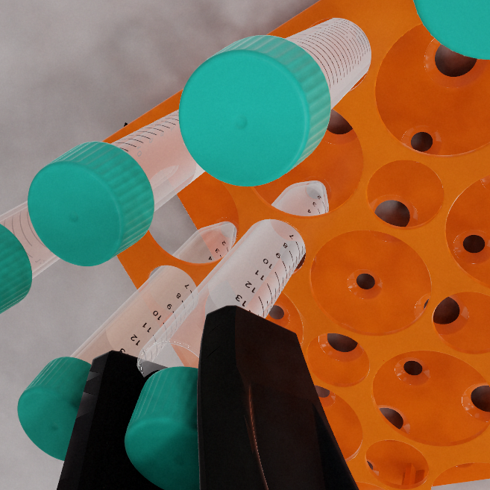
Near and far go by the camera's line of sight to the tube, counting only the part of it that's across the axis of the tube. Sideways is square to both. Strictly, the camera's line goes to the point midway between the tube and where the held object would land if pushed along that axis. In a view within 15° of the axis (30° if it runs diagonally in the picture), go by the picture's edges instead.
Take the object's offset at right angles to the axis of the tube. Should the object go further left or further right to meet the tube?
left
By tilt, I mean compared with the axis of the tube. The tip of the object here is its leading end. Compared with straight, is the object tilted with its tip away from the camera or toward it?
It's tilted with its tip toward the camera.
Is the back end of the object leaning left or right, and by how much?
Right, 9°
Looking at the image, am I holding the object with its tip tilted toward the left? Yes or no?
Yes
